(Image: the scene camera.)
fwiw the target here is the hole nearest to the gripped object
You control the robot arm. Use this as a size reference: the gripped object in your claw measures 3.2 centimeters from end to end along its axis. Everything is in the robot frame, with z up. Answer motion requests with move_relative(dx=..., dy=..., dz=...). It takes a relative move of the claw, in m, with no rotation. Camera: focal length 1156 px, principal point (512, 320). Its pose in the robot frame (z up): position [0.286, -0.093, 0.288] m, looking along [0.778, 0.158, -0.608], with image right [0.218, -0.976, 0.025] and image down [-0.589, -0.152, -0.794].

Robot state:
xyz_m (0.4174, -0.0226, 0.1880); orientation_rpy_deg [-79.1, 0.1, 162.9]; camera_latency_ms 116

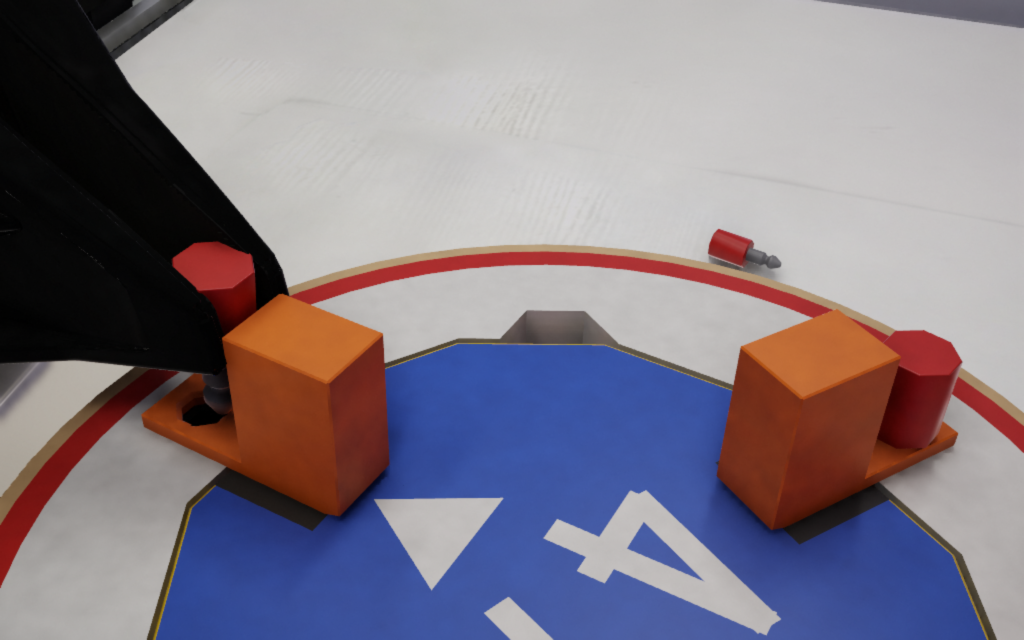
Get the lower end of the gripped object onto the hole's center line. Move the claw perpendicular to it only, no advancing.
move_relative(dx=0.0014, dy=0.0043, dz=0.0000)
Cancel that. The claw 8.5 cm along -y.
move_relative(dx=0.0000, dy=-0.0850, dz=0.0000)
